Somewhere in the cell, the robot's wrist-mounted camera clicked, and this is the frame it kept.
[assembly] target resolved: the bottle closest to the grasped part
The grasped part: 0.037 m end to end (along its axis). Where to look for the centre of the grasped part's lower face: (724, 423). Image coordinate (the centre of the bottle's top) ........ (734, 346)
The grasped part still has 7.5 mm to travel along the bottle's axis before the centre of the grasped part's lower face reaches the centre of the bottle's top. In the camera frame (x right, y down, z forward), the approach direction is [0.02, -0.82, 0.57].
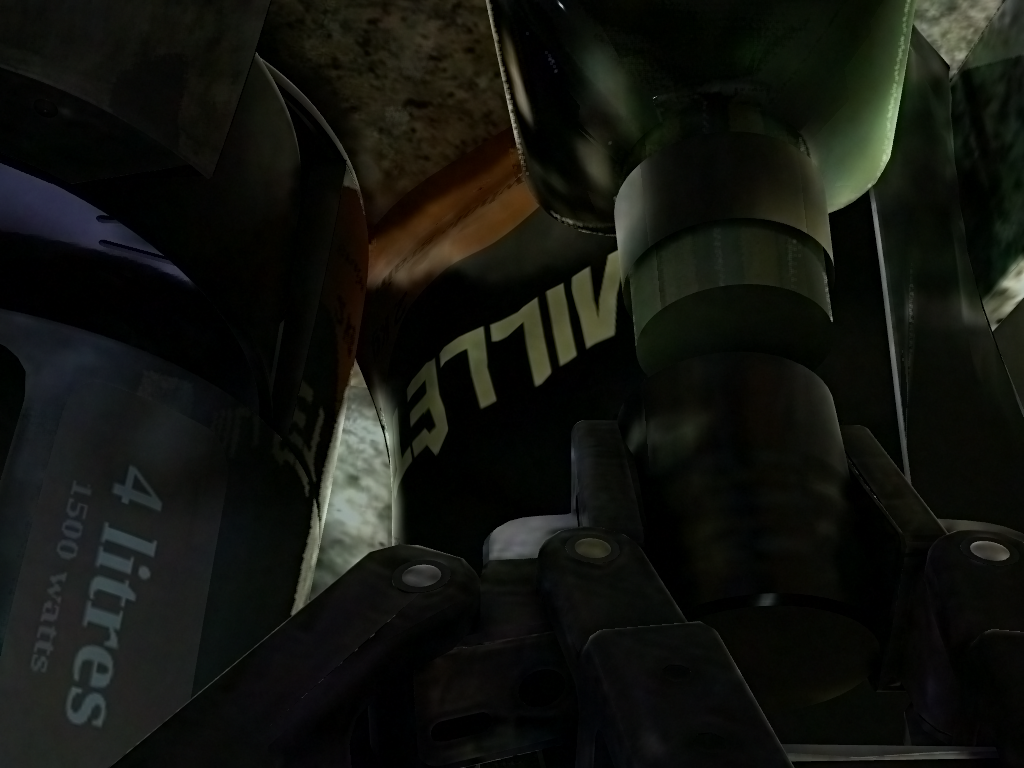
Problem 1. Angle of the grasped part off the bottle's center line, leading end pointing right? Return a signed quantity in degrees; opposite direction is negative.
-1.9
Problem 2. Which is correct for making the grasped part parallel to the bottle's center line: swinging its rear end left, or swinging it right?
Left
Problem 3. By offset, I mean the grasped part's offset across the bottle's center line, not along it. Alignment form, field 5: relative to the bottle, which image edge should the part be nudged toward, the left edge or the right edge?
Right edge
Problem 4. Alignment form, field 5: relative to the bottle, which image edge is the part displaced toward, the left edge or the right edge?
Left edge
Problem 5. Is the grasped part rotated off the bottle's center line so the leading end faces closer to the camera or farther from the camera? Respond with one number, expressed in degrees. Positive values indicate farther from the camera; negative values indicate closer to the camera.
5.4
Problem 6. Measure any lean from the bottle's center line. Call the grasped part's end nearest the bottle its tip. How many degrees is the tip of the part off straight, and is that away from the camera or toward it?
5.4°, away from the camera
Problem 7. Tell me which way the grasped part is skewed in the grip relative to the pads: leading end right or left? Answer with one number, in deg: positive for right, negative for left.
0.1
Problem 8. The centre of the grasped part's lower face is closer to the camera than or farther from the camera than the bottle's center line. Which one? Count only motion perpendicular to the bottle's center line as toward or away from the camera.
Farther
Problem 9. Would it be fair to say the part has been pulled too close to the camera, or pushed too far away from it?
pushed
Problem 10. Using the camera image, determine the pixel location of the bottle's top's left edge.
(635, 356)
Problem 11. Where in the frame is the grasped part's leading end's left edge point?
(617, 436)
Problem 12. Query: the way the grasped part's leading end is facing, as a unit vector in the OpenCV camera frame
[0.01, -0.76, 0.65]
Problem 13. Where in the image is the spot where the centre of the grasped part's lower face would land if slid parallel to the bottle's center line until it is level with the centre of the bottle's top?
(720, 380)
